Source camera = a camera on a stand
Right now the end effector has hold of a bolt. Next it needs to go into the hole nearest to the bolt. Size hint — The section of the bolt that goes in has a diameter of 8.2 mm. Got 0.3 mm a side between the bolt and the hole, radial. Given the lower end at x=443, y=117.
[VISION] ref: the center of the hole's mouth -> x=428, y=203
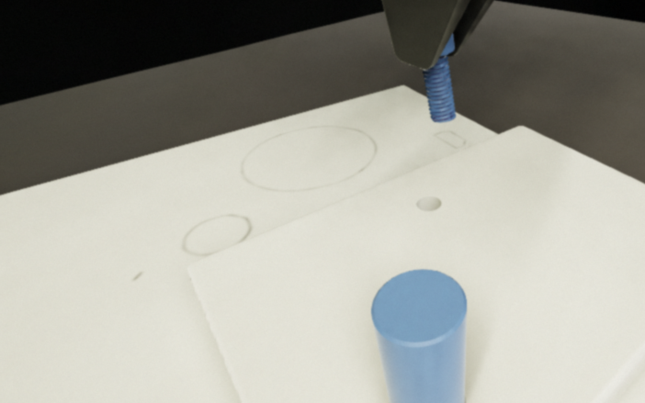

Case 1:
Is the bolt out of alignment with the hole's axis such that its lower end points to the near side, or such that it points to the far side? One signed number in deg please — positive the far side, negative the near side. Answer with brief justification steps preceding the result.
If it were straight, the bolt would be seen about 65° from end-on
It's seen about 68° from end-on
Its tail end leans 68 - 65 = 3° to the far side, so its lower end points to the near side
Answer: -3

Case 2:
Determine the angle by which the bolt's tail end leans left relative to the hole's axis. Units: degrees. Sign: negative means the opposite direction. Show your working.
Lower end at x=443, y=117
10 mm back along its center line: x=438, y=86
If it were straight, that would be at x=442, y=87
The difference has a component of 4.1 px left
At about 3.28 px/mm, that's 4.1 / 3.28 = 1.2 mm
Its tail end leans asin(1.2 / 10) = 7° that way, so its lower end points right
Answer: +7

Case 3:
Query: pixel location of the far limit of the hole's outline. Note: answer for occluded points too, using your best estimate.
x=428, y=195

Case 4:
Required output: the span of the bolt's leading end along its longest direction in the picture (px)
25 px

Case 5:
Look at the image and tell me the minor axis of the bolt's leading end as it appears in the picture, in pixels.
10 px

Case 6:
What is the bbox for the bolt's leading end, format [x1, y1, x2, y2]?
[430, 112, 456, 122]

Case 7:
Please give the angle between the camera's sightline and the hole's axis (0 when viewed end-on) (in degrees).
52 degrees

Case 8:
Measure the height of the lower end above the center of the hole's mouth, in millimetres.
34.2 mm

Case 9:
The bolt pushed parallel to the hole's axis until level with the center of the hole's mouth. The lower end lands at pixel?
x=445, y=202

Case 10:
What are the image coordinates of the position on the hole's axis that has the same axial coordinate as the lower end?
x=424, y=118
